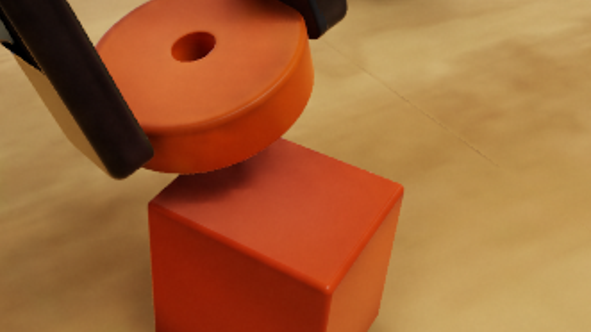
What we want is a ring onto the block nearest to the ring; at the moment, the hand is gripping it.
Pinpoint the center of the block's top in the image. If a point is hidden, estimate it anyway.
[277, 191]
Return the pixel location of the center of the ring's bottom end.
[206, 92]
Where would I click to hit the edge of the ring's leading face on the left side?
[104, 108]
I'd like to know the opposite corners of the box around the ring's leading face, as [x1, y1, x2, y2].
[102, 23, 315, 176]
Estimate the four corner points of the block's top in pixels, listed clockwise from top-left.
[142, 202], [238, 117], [408, 181], [331, 292]
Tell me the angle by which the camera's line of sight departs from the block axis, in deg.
49.3 degrees
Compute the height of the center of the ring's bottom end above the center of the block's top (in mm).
9.5 mm
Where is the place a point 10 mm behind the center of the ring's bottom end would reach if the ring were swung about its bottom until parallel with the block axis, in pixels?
[205, 40]
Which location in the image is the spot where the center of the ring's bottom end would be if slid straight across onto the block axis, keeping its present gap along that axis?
[281, 144]
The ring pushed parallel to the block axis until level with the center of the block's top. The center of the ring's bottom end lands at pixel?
[206, 137]
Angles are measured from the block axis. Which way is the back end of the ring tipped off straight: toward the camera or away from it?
The back end is tipped toward the camera.
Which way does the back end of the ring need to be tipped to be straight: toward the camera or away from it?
The back end needs to be tipped away from the camera.
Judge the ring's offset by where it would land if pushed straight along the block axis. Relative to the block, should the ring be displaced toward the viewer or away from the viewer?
Toward the viewer
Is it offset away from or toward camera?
Away
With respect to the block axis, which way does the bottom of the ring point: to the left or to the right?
Right
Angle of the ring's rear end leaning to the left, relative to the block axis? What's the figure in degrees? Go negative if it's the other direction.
13.8
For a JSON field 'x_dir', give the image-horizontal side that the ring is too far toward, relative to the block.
left
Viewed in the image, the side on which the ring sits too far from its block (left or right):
Left
